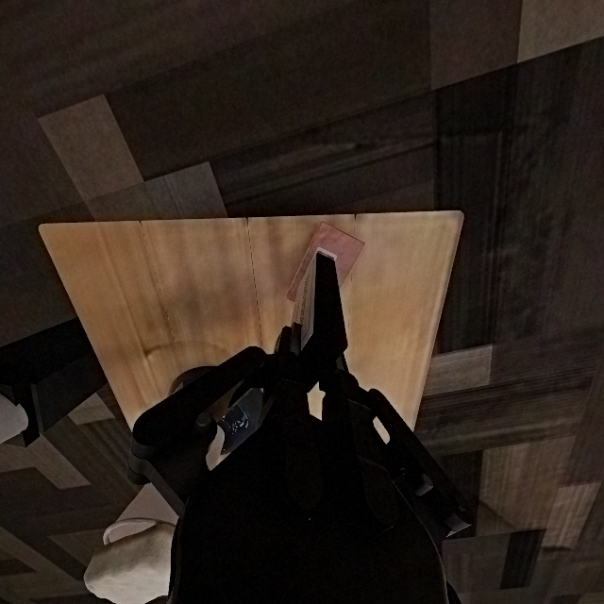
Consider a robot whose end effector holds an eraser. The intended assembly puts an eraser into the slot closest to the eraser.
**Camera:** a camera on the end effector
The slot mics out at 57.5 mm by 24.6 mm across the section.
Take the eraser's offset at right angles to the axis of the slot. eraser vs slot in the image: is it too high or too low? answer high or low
high
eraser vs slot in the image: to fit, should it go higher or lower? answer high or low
low
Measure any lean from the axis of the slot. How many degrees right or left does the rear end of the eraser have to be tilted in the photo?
4° right.
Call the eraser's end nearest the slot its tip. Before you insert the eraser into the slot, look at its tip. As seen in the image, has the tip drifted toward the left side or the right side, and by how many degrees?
The right side, 4 degrees
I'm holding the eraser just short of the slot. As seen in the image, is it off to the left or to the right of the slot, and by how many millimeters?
To the left, 3.6 mm
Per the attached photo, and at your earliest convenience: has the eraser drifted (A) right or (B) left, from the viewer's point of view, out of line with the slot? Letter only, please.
B
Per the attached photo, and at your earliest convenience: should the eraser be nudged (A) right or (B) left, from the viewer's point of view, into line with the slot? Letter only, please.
A
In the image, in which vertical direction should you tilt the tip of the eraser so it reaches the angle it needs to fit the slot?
Down
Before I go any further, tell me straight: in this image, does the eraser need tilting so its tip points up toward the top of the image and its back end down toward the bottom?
No
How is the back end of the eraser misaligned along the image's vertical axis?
Tilted down
